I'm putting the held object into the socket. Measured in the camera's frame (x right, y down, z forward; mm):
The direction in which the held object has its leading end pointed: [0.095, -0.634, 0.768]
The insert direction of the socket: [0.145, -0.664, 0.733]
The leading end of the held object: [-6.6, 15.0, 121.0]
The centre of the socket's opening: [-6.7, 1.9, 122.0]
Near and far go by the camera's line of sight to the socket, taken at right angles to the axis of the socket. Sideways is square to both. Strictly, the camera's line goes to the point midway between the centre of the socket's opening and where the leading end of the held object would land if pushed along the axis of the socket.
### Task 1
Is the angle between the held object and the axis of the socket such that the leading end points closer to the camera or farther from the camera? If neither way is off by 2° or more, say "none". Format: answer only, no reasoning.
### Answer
farther
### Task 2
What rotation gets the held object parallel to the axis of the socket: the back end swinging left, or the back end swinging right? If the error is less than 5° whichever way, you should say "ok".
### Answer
ok
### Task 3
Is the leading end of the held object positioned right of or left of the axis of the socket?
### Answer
right
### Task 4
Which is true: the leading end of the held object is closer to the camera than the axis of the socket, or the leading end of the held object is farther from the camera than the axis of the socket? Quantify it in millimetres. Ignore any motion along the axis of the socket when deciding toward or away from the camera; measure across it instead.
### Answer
farther, 9 mm
